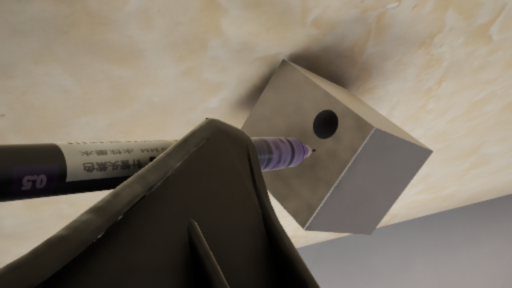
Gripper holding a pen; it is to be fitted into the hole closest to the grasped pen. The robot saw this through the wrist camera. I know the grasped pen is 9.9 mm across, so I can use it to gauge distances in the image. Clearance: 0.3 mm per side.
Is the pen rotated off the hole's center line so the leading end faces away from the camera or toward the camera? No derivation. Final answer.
Away
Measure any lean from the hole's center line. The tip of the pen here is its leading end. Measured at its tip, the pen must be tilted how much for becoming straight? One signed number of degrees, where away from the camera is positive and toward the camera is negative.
-9°
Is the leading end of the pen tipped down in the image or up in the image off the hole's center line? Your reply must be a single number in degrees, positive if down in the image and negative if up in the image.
-9
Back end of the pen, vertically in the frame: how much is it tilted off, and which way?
9°, down
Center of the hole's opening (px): (325, 124)
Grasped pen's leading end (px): (315, 150)
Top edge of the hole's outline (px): (330, 109)
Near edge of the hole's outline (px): (337, 127)
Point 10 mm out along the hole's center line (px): (308, 118)
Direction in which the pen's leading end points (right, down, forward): [0.59, -0.02, 0.81]
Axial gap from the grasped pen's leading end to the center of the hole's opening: 2.3 mm
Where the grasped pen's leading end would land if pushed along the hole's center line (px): (319, 151)
